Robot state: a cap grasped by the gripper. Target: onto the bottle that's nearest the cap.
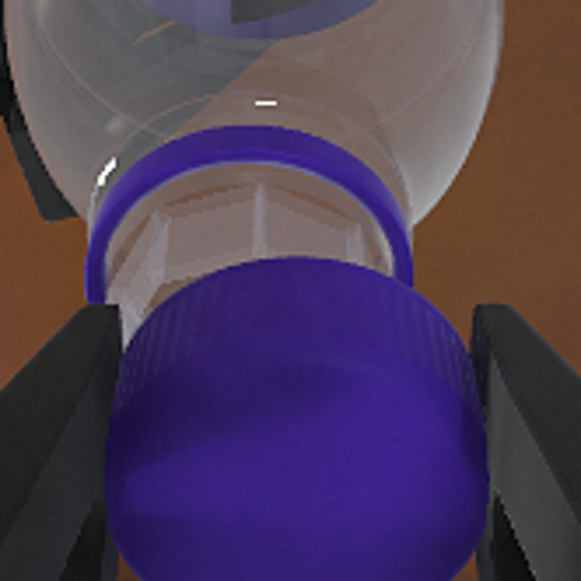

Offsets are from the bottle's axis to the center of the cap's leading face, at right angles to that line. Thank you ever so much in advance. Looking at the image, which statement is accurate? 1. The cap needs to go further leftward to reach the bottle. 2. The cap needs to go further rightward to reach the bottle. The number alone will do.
1
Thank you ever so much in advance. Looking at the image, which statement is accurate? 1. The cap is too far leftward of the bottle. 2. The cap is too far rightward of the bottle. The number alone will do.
2
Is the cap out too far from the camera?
Yes
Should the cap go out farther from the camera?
No
